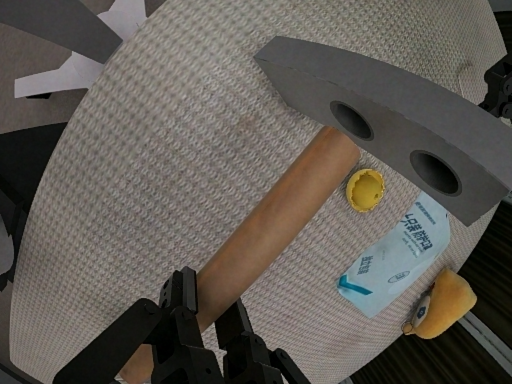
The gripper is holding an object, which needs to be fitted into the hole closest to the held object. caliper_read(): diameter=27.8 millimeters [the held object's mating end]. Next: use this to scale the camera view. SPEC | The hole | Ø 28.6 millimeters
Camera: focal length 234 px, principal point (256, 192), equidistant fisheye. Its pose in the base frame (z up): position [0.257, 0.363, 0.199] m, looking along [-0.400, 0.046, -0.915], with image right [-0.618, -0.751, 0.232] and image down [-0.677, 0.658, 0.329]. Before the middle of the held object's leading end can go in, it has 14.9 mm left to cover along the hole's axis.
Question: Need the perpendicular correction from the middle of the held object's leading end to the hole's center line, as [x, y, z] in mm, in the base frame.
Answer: [2.1, 0.3, -3.3]
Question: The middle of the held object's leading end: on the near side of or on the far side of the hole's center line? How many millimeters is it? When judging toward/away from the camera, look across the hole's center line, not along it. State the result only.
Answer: near side, 1.8 mm
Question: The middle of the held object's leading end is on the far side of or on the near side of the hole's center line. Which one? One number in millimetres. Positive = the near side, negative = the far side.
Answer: 1.8
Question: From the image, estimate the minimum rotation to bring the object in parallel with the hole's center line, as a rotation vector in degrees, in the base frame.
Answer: [-3, 0, -1]
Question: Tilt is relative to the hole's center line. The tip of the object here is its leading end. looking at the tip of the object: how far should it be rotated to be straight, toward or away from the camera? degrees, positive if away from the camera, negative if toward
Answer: -2°
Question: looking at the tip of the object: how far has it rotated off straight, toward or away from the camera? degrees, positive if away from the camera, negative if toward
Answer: +2°
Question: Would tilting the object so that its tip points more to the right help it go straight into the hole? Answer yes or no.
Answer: yes
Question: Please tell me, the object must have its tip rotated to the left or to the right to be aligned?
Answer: To the right.
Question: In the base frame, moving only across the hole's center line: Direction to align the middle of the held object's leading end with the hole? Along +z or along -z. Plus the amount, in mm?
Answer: -z, 3.3 mm
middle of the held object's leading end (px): (341, 142)
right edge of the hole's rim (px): (369, 137)
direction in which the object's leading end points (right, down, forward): [0.64, -0.76, -0.06]
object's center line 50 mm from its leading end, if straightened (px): (283, 208)
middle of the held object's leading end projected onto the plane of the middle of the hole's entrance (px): (356, 124)
